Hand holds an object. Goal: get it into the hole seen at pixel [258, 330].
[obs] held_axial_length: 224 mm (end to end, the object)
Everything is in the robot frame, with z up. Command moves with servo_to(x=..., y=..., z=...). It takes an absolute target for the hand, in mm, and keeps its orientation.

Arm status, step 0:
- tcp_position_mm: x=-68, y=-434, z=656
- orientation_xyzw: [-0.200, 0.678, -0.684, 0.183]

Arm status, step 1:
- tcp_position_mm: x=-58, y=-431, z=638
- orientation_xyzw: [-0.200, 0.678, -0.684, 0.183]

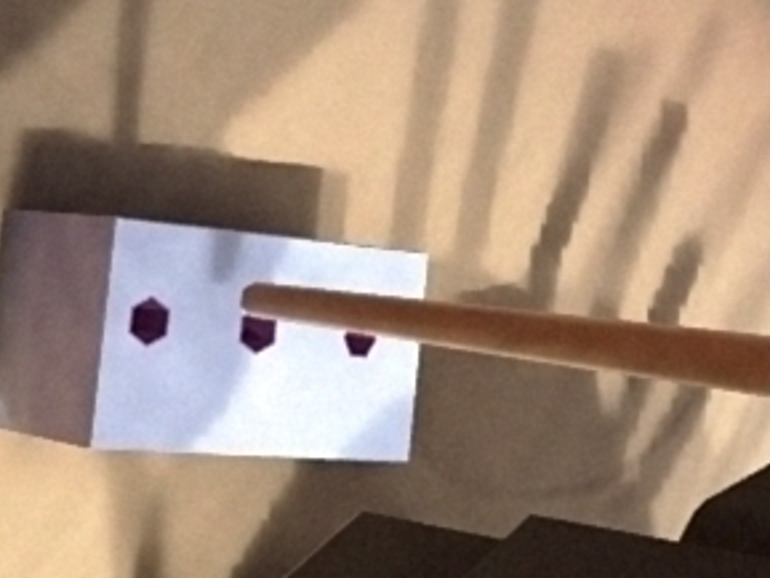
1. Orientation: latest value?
[-0.200, 0.678, -0.684, 0.183]
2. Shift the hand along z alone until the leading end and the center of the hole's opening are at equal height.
servo_to(x=-58, y=-431, z=629)
